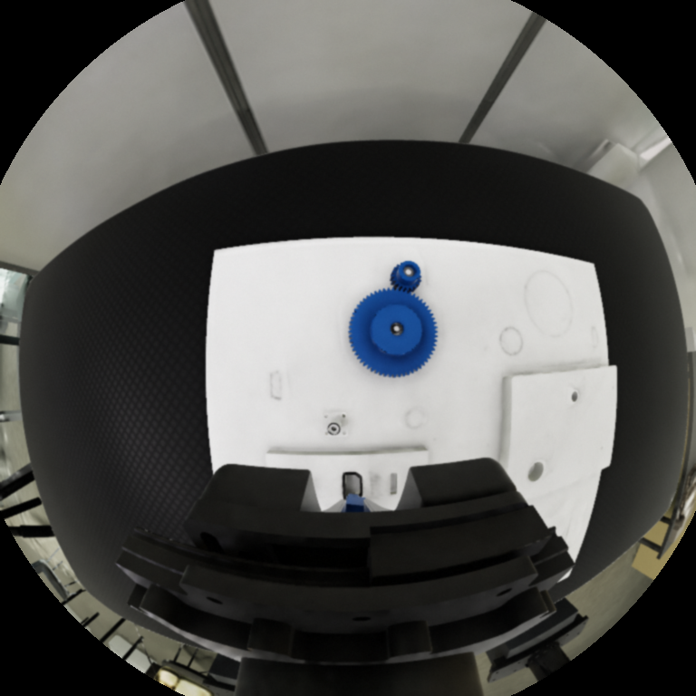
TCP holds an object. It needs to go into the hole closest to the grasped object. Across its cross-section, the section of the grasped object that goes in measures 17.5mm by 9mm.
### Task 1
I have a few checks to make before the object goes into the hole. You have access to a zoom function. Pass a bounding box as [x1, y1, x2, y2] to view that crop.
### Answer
[290, 450, 390, 550]
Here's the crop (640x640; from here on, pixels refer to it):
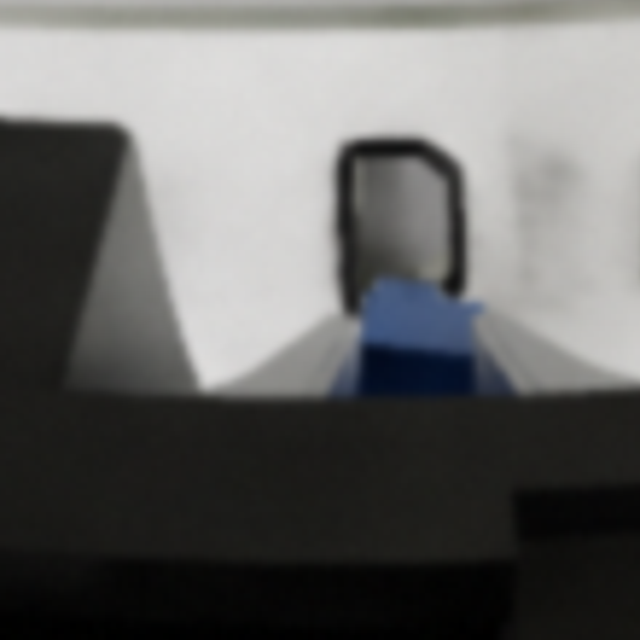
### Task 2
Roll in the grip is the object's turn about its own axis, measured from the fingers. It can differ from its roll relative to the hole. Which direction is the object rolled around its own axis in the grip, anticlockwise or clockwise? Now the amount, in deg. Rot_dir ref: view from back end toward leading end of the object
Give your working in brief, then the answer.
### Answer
Across its leading end, its midline runs from (365, 350) to (453, 359)
Square in the fingers, that would run from (365, 355) to (453, 353)
So it's rolled about 8° clockwise
Answer: 8° clockwise
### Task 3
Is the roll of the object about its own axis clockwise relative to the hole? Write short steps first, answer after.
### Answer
Across its leading end, its midline runs from (365, 350) to (453, 359)
Matched to the hole, that would run from (365, 355) to (453, 353)
So it's rolled about 9° clockwise
Answer: Yes
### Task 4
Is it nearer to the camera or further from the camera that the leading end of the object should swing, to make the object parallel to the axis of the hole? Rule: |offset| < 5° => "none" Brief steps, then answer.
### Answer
If it were straight, the object would be seen about 29° from end-on
It's seen about 21° from end-on
Its back end leans 29 - 21 = 8° nearer to the camera, so its leading end points further from the camera
Answer: Nearer
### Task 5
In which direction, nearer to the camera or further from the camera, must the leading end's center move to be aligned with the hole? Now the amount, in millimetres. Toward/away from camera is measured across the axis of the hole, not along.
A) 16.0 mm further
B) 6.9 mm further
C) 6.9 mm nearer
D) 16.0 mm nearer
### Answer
C
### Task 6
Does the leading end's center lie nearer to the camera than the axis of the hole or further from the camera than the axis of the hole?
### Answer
Further
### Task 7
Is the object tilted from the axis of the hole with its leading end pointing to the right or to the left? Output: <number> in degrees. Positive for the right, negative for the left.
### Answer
0
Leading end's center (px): (409, 354)
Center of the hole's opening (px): (403, 231)
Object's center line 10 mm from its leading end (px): (410, 390)
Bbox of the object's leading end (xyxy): [356, 273, 460, 429]
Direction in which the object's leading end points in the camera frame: [0.01, 0.22, 0.98]
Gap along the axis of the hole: 16.8 mm
